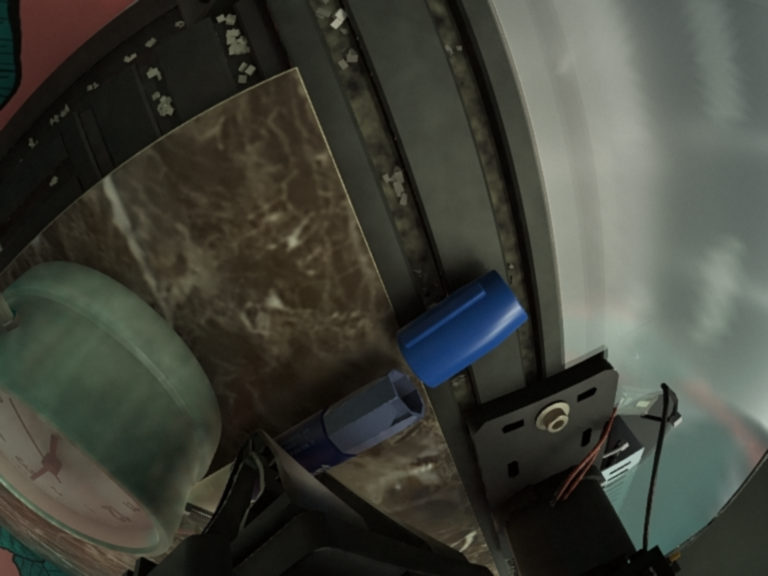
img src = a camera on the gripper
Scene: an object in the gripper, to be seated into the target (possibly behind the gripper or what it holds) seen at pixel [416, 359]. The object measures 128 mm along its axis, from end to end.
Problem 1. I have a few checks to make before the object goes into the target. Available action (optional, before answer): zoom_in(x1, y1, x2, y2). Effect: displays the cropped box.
zoom_in(270, 220, 540, 490)
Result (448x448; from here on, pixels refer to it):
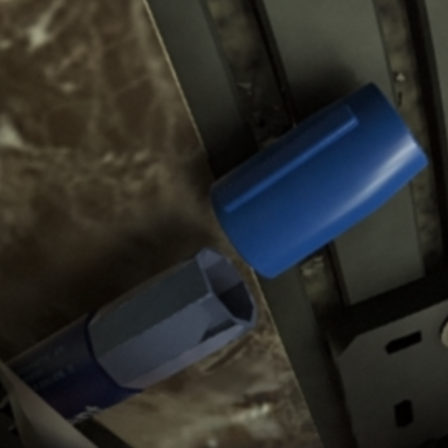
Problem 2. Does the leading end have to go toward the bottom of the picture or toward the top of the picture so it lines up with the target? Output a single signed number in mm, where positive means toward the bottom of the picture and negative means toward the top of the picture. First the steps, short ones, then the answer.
Leading end at (228, 285), target at (242, 231)
Gap along the axis ≈ 7.2 mm
Pushed straight in, it lands at (260, 265)
Its miss has a component of 38.8 px toward the bottom of the picture
Scale that way ≈ 5.43 px/mm
Offset = 38.8 / 5.43 = 7.1 mm
So: -7.1
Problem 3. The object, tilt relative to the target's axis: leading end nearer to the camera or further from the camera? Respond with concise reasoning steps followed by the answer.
Leading end at (228, 285)
50 mm back along its center line: (47, 388)
If it were straight, that would be at (43, 390)
The difference has a component of 4.3 px further from the camera
At about 2.83 px/mm, that's 4.3 / 2.83 = 1.5 mm
Its tail end leans asin(1.5 / 50) = 2° that way, so its leading end points nearer to the camera
So: Nearer
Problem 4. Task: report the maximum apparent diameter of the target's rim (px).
102 px
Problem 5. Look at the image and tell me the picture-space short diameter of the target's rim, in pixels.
28 px
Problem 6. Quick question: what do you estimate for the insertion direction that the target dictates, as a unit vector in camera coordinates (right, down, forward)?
[0.78, -0.58, -0.23]
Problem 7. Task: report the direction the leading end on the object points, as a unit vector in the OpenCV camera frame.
[0.77, -0.58, -0.26]
